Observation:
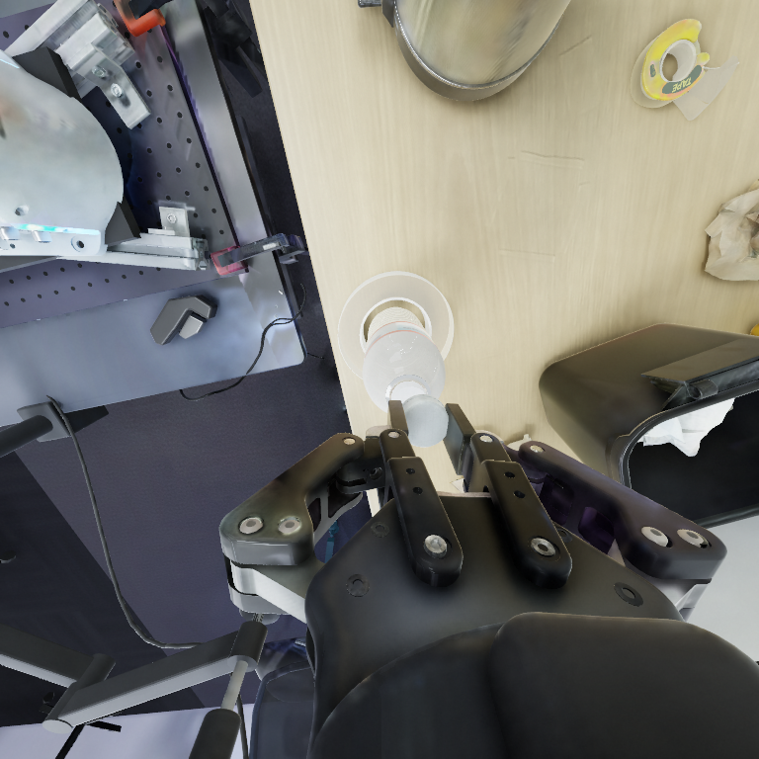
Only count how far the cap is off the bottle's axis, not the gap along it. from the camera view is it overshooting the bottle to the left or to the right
to the right
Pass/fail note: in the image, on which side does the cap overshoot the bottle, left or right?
Right
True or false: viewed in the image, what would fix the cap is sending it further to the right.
False
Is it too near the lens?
No
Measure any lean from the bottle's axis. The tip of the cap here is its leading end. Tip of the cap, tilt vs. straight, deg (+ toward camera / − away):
-6°
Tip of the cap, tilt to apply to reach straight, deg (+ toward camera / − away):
6°
